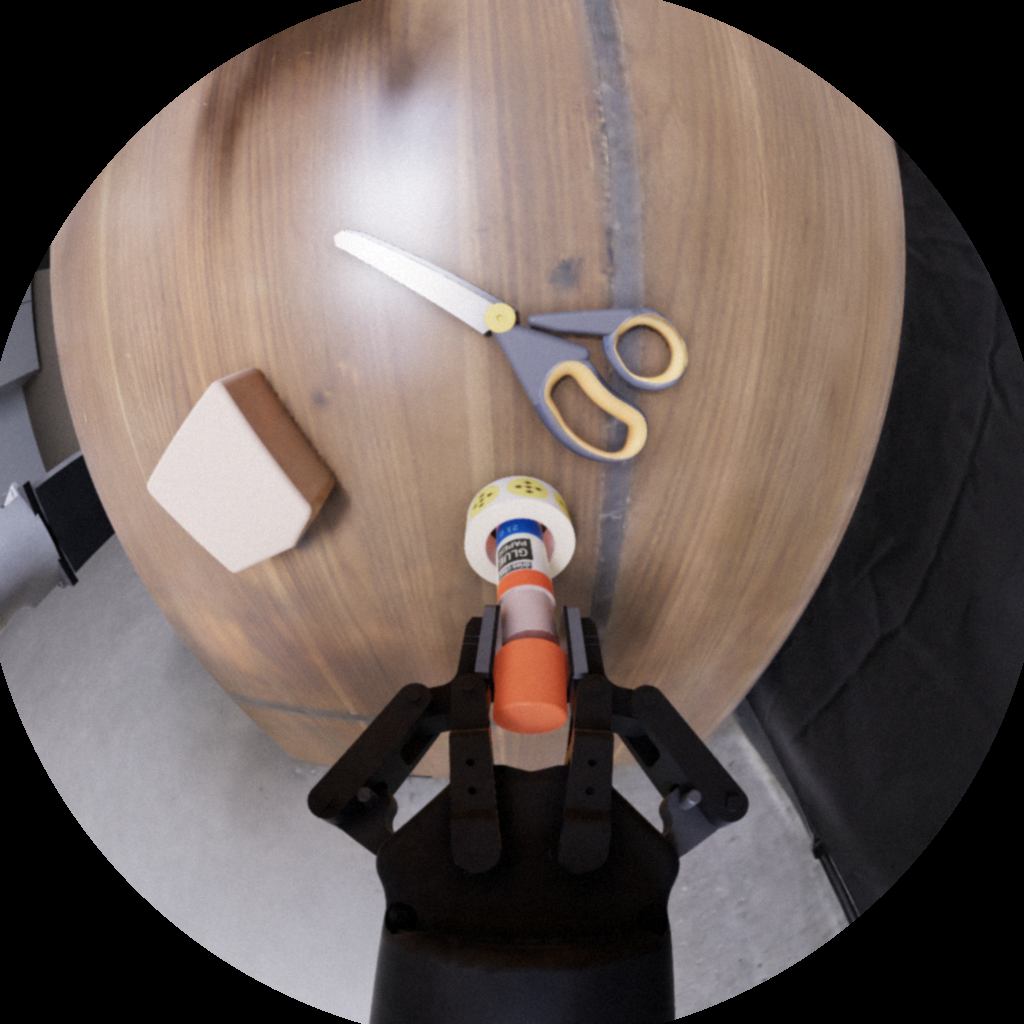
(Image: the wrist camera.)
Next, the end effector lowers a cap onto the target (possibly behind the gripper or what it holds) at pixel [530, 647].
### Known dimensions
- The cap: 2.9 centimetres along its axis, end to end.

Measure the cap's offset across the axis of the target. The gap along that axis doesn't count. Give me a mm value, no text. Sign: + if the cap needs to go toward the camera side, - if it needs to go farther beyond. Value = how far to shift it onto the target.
-1.7
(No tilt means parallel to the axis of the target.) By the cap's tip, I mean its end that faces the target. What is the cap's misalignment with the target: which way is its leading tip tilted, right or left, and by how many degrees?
Right, 5 degrees
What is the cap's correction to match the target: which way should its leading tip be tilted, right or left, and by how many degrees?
Left, 5 degrees
